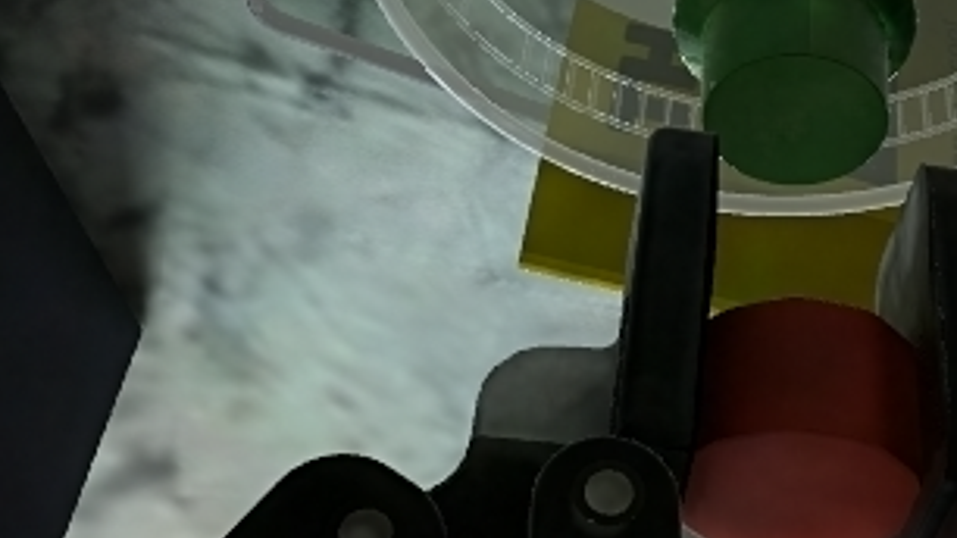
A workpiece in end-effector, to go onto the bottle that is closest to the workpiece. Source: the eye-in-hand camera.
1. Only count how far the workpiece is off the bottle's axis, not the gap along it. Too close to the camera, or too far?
Too far.
